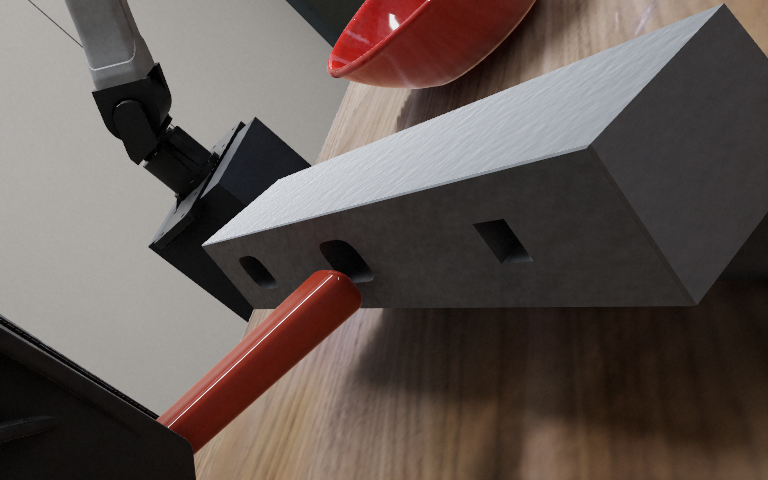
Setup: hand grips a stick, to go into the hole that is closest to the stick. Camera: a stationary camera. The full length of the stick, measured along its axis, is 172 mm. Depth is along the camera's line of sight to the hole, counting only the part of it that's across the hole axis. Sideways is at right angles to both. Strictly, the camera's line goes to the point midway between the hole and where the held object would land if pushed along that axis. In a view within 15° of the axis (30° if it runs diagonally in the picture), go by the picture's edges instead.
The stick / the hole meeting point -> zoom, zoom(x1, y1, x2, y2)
zoom(170, 190, 460, 480)
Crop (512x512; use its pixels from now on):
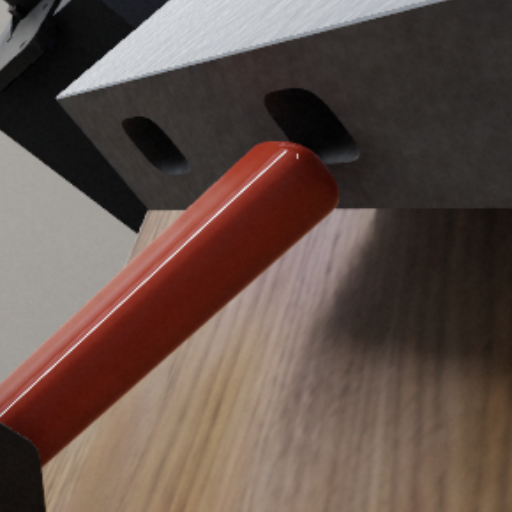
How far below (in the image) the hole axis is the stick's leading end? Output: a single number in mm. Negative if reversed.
+4.0
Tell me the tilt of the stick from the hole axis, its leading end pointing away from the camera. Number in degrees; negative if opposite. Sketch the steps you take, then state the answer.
Leading end at (310, 162)
50 mm back along its center line: (63, 391)
If it were straight, that would be at (70, 394)
The difference has a component of 3.8 px farther from the camera
At about 0.92 px/mm, that's 3.8 / 0.92 = 4.1 mm
Its back end leans asin(4.1 / 50) = 5° that way, so its leading end points closer to the camera
=> -5
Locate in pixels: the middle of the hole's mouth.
(310, 126)
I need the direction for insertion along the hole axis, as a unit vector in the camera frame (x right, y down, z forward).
[0.66, -0.63, 0.41]
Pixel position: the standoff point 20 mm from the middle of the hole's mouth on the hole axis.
(220, 212)
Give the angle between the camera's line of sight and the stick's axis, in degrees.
75°
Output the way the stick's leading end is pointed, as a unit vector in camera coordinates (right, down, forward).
[0.69, -0.64, 0.33]
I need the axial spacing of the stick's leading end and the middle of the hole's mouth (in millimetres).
3.8 mm
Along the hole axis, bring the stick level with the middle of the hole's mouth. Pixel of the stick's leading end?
(326, 146)
